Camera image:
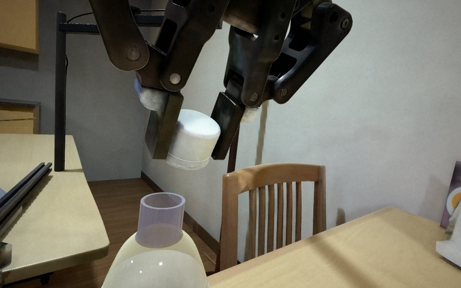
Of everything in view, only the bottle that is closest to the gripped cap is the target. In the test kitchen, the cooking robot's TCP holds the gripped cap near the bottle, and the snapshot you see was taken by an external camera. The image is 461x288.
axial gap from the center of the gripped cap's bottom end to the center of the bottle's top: 26.4 mm
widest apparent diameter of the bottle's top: 45 px
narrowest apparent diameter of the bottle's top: 17 px
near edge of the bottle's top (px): (162, 209)
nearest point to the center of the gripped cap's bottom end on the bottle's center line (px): (167, 155)
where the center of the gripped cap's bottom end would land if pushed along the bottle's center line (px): (180, 195)

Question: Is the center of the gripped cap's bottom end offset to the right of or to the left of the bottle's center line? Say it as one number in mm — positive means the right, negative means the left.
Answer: 9.4

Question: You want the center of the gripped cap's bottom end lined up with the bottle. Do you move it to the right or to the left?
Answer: left

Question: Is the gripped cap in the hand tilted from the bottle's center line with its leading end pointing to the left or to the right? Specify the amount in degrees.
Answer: left, 11°
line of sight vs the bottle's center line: 68°

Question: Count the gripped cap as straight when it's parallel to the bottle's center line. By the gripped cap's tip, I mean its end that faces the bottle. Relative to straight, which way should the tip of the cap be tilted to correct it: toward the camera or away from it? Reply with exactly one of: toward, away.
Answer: toward

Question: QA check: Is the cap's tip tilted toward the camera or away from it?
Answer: The tip is tilted 24° away from the camera.
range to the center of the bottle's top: 14.4 cm
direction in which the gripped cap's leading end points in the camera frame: [-0.37, 0.80, 0.47]

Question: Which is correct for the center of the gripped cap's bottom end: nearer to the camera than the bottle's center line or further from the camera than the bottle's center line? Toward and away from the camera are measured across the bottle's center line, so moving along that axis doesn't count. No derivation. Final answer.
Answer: further
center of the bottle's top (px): (163, 199)
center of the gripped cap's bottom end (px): (183, 153)
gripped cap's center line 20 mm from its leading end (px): (193, 126)
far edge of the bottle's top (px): (165, 192)
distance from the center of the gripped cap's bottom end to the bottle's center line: 12.1 mm
